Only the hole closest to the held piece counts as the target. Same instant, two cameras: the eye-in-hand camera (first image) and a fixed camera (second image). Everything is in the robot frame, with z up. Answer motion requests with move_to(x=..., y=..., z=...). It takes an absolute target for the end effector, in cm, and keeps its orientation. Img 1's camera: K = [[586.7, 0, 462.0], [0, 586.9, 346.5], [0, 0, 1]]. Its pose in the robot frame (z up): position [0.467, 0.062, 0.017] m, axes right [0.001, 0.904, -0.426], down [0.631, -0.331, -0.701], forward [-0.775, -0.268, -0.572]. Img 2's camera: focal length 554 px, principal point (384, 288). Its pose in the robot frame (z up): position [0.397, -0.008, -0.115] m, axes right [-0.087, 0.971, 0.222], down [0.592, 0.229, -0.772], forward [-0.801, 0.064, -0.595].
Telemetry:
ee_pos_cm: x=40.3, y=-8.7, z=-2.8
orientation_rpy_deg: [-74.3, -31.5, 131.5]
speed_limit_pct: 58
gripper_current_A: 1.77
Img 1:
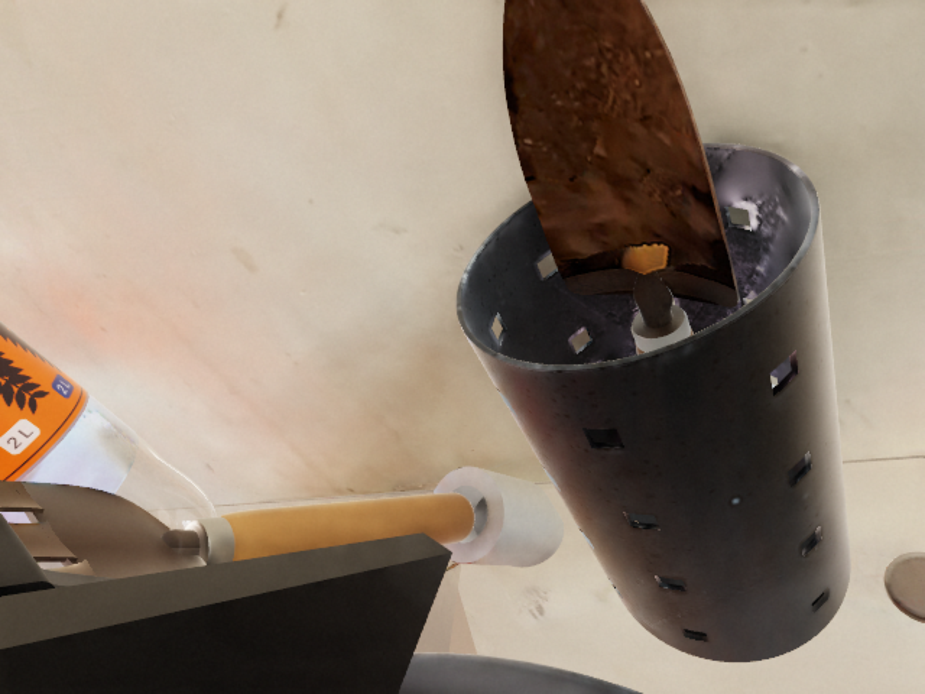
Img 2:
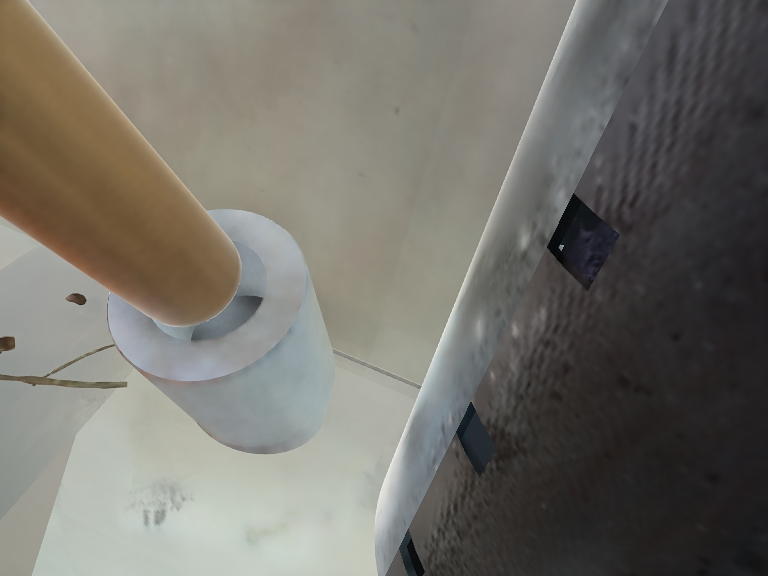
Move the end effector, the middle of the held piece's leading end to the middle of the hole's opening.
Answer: move_to(x=39.9, y=-8.6, z=-3.2)

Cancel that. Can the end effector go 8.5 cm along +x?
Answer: move_to(x=48.8, y=-8.7, z=-2.8)

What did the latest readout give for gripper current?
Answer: 1.77 A
